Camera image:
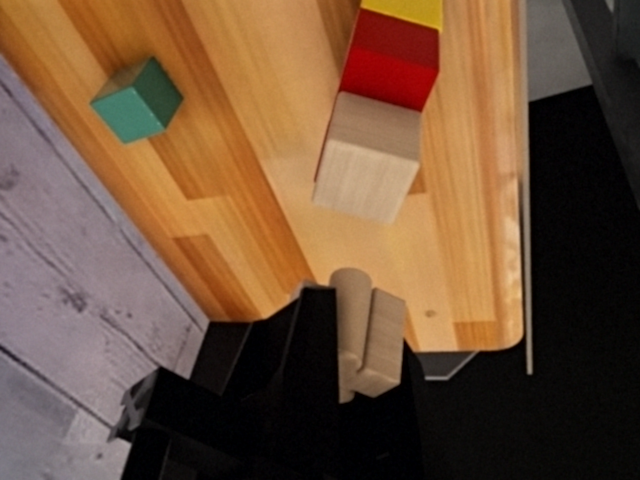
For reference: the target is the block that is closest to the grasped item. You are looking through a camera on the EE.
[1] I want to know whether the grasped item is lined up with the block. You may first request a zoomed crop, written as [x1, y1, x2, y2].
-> [170, 30, 550, 410]
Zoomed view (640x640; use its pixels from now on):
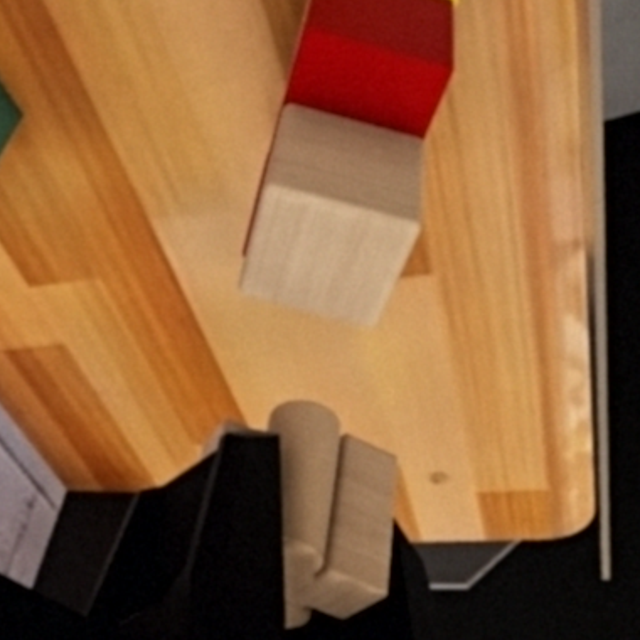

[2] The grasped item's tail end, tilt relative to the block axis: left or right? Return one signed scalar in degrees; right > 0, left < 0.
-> -1

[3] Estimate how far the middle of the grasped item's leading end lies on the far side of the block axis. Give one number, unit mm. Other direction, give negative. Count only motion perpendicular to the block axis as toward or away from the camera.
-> 13

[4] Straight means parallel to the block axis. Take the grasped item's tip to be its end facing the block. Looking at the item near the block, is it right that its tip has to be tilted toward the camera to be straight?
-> No

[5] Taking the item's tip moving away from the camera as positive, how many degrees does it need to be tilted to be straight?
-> 2°
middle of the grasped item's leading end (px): (299, 449)
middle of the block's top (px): (323, 264)
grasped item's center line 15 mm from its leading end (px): (286, 524)
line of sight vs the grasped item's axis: 56 deg
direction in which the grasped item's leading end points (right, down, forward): [0.17, -0.75, 0.63]
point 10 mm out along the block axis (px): (318, 301)
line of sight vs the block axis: 42 deg
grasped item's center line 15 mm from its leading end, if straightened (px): (288, 523)
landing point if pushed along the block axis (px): (318, 312)
